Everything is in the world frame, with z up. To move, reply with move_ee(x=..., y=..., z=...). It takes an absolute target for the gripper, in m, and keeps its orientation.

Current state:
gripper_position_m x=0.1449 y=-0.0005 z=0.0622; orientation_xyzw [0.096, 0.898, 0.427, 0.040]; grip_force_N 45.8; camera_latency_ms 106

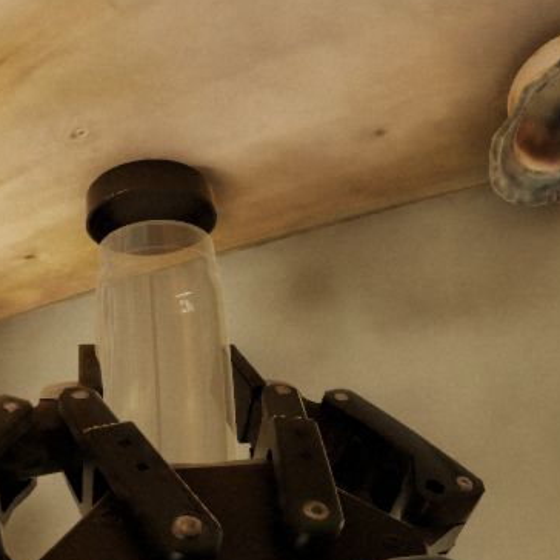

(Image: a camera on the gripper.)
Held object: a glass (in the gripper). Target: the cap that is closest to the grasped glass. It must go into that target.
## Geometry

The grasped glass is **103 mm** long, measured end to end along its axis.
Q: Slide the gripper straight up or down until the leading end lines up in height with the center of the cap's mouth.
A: move_ee(x=0.1449, y=-0.0005, z=0.0545)
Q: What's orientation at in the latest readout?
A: [0.096, 0.898, 0.427, 0.040]
